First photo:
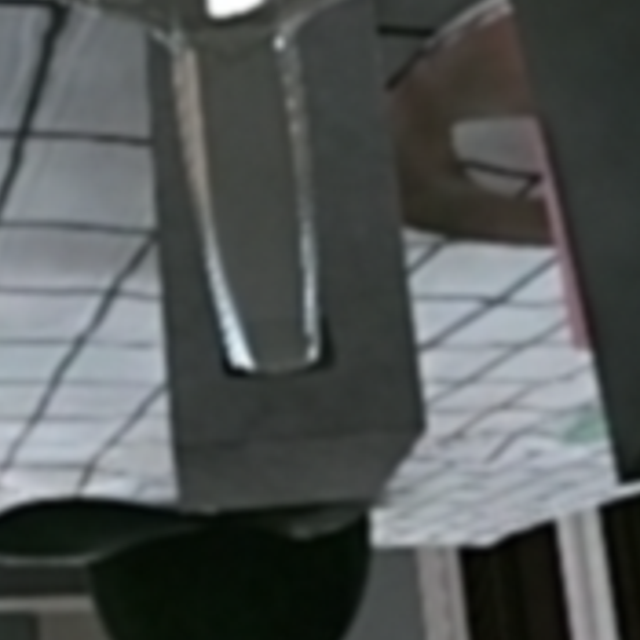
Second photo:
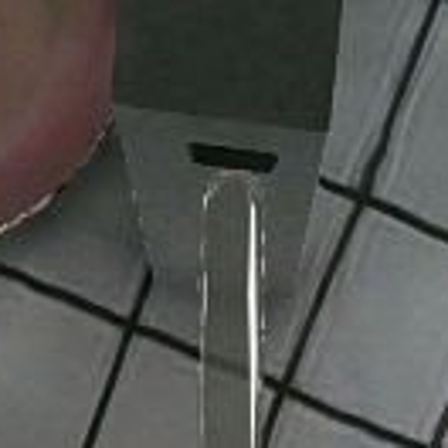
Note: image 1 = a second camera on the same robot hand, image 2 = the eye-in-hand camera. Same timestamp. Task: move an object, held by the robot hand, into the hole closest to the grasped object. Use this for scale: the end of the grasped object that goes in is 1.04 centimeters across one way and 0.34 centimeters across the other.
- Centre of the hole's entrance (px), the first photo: (278, 345)
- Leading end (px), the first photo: (276, 362)
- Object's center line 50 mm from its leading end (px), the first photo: (256, 207)
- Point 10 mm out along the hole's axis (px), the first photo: (282, 322)
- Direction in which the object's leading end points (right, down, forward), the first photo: [0.03, 0.34, 0.94]
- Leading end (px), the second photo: (234, 172)
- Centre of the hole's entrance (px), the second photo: (232, 158)
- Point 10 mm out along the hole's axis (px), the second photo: (226, 222)
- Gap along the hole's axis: 3 mm
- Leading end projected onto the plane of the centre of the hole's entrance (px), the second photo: (236, 150)
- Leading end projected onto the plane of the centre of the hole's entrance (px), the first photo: (275, 369)
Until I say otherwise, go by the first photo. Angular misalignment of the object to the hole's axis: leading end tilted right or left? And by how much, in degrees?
Right, 5°
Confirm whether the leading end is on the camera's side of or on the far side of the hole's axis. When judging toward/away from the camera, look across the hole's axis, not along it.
Camera's side
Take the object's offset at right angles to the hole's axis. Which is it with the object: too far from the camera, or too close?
Too close to the camera, 3 mm.
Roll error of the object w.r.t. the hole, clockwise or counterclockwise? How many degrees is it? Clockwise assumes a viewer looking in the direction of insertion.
Clockwise, 1°
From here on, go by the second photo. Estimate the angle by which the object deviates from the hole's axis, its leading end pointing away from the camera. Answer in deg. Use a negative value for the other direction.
-1
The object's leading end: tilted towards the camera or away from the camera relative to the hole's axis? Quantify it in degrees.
Towards, 1°
